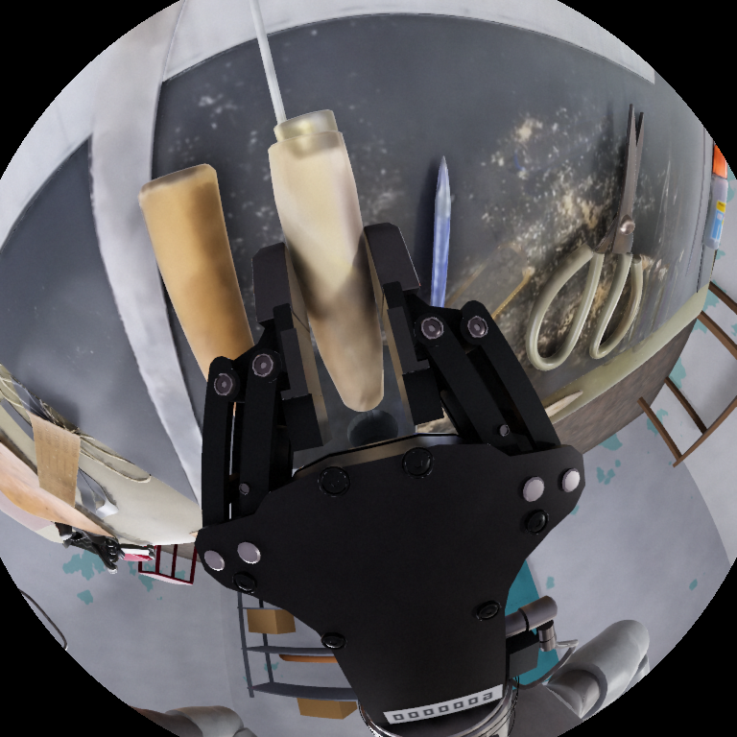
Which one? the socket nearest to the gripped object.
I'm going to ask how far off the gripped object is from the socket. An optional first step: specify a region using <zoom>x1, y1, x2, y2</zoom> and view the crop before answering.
<zoom>220, 150, 570, 500</zoom>
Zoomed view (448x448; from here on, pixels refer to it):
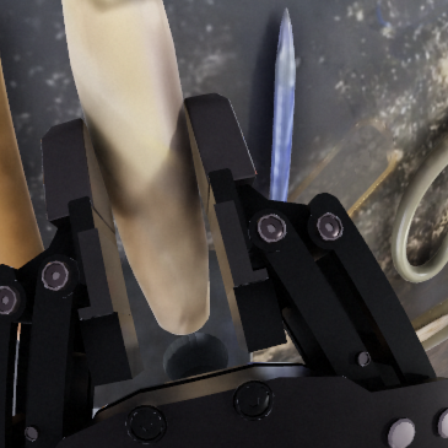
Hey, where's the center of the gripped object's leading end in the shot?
(184, 319)
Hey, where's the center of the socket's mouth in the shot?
(195, 358)
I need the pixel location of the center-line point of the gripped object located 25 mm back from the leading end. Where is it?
(168, 256)
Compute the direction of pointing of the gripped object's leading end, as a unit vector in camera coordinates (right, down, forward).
[0.16, 0.71, 0.69]
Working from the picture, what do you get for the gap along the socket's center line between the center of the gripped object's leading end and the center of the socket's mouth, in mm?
19.0
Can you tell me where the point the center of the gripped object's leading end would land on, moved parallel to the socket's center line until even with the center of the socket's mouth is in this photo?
(193, 353)
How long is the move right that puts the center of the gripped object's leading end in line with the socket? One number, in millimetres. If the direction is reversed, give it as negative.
0.2
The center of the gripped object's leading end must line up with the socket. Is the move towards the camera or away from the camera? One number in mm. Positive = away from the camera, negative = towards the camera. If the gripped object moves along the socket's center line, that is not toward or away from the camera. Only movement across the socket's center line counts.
-2.2
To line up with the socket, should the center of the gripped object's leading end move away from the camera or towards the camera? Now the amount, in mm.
2.2 mm towards
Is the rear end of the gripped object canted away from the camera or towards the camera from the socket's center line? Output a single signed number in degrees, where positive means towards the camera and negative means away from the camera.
-0.7
